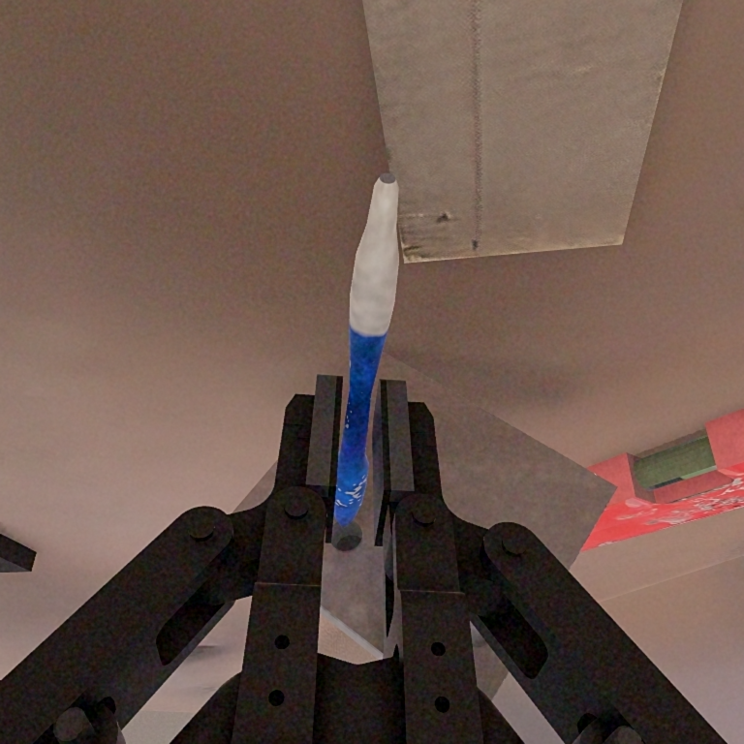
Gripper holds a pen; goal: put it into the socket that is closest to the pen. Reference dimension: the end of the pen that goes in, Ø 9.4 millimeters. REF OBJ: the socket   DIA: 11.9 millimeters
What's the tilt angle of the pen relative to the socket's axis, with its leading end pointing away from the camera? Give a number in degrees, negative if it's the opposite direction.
-1
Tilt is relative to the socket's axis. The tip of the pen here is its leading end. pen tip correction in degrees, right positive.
10
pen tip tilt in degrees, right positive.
-10
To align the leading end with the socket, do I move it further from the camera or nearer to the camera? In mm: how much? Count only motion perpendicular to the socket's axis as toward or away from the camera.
Nearer, 0.8 mm
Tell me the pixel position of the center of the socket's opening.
(345, 535)
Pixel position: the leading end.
(343, 525)
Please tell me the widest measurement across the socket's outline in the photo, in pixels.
33 px
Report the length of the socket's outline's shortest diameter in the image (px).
32 px
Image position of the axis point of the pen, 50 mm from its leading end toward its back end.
(352, 457)
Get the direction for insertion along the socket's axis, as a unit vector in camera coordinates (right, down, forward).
[0.07, 0.52, 0.85]
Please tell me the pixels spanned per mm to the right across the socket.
2.8
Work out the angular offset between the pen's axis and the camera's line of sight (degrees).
23°
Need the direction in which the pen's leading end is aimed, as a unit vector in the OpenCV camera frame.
[-0.09, 0.59, 0.81]
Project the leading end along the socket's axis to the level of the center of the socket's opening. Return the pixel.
(345, 532)
